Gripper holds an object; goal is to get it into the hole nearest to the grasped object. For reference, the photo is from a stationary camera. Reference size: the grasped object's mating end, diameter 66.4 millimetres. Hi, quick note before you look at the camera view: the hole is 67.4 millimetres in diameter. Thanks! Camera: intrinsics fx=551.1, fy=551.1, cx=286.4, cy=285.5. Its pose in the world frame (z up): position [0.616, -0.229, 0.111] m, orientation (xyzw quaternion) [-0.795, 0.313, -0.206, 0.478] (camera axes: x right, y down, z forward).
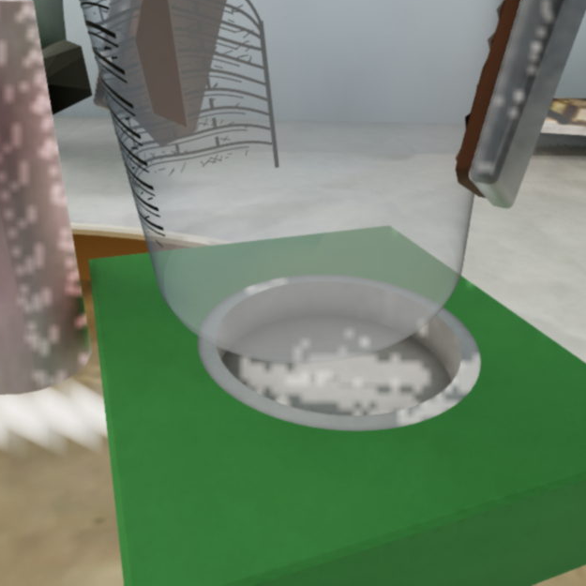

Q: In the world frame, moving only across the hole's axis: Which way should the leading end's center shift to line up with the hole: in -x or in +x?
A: +x
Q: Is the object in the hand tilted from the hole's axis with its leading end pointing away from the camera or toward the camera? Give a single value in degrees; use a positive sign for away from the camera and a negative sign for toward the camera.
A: 12
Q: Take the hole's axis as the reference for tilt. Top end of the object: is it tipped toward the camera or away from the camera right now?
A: toward
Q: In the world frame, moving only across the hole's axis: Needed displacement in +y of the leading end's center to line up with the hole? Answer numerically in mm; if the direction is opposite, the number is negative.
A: 5.8
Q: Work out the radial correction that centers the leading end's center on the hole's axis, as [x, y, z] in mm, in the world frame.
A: [19.8, 5.8, 0.0]
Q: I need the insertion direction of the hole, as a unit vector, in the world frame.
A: [0.00, 0.00, -1.00]
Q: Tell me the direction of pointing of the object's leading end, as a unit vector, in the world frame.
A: [0.20, 0.07, -0.98]
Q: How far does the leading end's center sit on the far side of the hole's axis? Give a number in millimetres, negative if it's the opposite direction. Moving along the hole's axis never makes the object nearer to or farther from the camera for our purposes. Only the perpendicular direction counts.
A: -18.8
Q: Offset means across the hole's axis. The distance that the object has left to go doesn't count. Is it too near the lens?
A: Yes
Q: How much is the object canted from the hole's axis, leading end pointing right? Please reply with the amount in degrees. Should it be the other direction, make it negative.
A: 4
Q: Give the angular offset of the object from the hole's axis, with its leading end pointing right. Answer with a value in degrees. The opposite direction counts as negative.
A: 4
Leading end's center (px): (307, 261)
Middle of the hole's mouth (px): (336, 335)
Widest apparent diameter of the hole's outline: 246 px
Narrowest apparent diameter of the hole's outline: 132 px
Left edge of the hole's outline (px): (218, 326)
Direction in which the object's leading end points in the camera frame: [0.07, 0.78, 0.62]
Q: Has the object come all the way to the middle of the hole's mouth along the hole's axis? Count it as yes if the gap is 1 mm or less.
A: No
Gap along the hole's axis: 30.8 mm
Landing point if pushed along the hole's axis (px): (302, 372)
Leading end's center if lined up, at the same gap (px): (345, 233)
